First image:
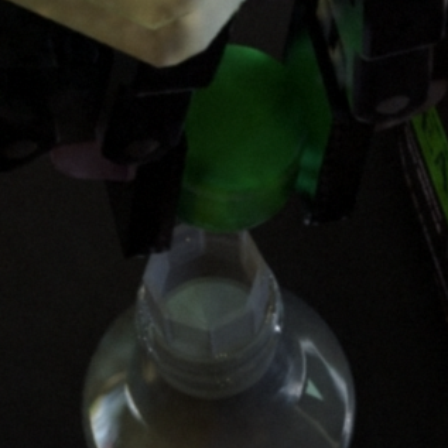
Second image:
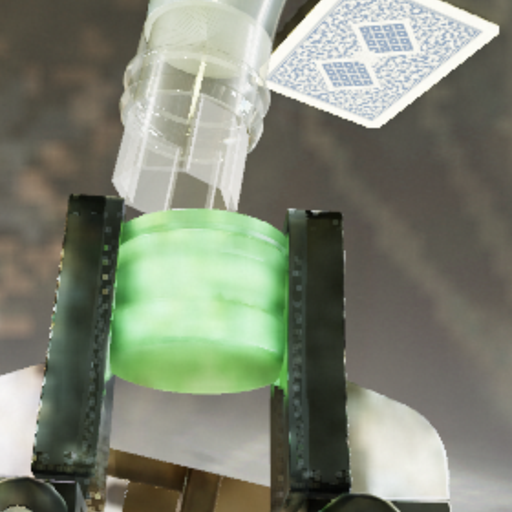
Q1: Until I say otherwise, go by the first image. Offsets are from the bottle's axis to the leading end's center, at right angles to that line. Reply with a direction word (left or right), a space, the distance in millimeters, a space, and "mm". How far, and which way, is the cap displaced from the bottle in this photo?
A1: right 3.9 mm
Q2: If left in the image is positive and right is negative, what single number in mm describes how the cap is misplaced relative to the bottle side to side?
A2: -3.9 mm
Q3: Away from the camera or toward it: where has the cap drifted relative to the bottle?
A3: Away from it
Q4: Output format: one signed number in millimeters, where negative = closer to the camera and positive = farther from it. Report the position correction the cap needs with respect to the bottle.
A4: -13.5
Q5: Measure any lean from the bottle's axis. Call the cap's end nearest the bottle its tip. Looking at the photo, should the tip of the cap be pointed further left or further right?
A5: It should be pointed further right.
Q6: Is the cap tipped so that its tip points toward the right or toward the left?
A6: Its tip points toward the left.
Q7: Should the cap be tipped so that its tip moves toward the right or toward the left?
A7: Its tip should move toward the right.
